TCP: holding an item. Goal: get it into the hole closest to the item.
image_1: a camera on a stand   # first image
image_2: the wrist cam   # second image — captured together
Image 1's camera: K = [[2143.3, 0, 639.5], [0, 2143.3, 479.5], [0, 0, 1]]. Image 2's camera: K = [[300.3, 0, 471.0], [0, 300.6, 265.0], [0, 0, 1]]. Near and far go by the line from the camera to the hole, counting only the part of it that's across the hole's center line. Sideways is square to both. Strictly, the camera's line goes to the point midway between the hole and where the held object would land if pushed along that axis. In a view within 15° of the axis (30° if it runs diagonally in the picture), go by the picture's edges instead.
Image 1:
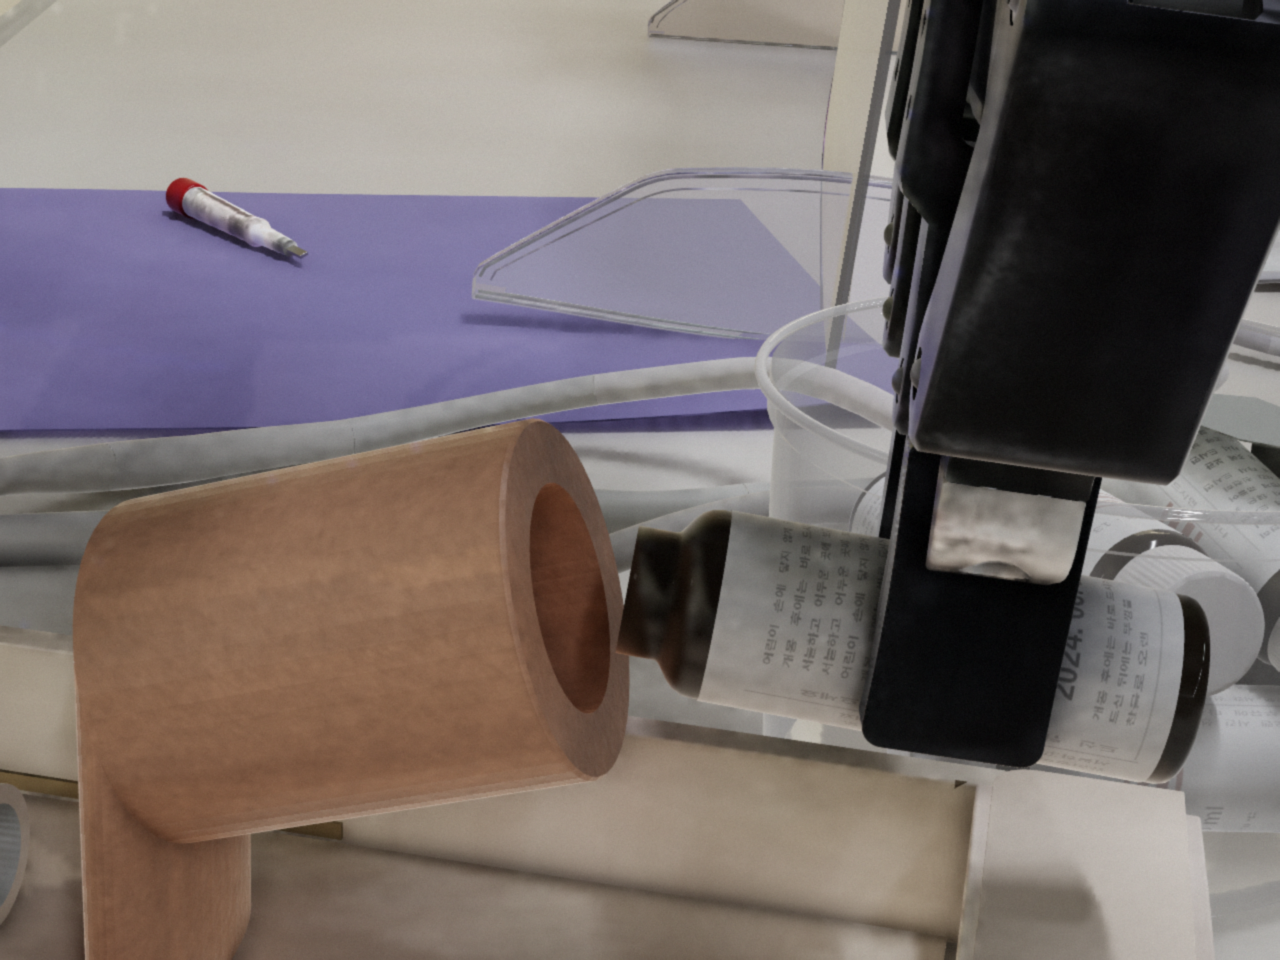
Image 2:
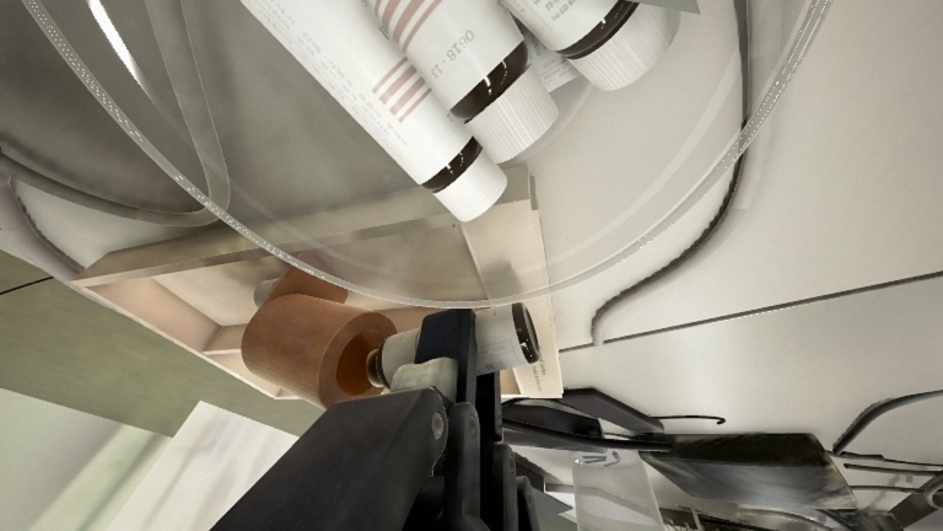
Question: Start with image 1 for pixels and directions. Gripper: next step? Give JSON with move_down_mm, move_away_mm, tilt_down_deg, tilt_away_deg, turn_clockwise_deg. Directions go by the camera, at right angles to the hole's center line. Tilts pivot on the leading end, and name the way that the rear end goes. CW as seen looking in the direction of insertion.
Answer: {"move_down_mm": -0.2, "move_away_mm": 1.1, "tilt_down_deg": -20, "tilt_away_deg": -16, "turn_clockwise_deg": 0}
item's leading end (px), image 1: (627, 589)
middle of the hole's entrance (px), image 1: (571, 597)
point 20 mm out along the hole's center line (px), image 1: (724, 570)
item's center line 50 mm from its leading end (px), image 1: (1025, 662)
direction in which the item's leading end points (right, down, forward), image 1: [-0.98, -0.18, 0.01]
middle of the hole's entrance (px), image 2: (364, 362)
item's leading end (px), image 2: (377, 368)
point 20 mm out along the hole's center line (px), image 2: (398, 373)
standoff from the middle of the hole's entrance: 7.6 mm
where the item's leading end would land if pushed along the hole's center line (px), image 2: (365, 363)
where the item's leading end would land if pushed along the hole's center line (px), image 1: (569, 599)
